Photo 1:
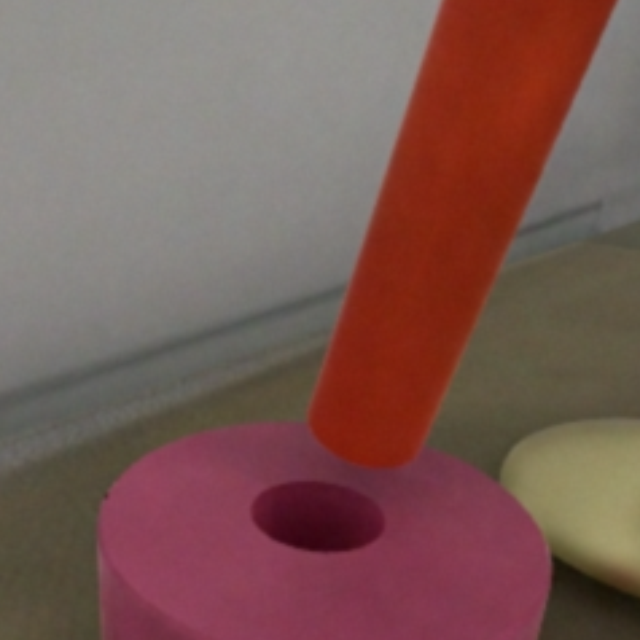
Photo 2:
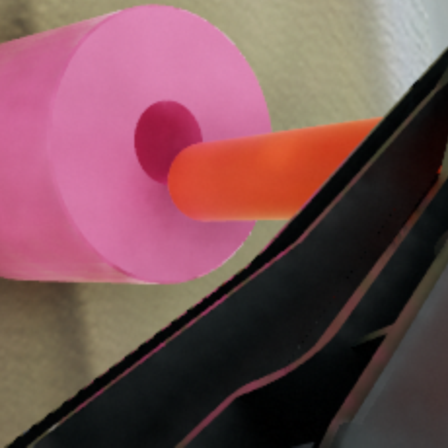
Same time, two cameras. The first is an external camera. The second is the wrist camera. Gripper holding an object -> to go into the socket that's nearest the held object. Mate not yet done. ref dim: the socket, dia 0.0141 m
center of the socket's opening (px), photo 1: (317, 514)
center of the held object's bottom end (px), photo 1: (361, 435)
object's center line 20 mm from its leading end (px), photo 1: (424, 267)
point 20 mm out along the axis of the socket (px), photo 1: (334, 334)
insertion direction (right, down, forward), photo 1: [-0.01, 0.90, 0.43]
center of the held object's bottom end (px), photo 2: (201, 182)
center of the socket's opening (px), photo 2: (169, 142)
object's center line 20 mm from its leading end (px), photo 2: (255, 177)
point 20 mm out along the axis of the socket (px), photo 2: (246, 133)
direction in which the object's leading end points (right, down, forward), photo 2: [-0.38, 0.09, 0.92]
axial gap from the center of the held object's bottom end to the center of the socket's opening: 0.0069 m
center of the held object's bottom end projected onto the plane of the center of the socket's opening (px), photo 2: (176, 184)
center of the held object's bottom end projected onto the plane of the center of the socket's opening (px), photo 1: (354, 490)
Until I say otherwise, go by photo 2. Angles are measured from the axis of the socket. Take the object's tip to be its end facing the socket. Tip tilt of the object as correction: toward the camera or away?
As correction, the tip should be tilted 14.4° toward the camera.
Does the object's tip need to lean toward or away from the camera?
It needs to lean toward the camera.
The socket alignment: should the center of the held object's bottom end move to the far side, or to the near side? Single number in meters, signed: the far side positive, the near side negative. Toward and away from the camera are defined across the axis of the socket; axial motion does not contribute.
-0.0005
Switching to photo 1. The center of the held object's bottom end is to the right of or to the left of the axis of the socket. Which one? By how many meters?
0.0037 m right
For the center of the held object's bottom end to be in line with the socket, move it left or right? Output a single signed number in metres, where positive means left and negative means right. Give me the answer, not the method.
0.0037
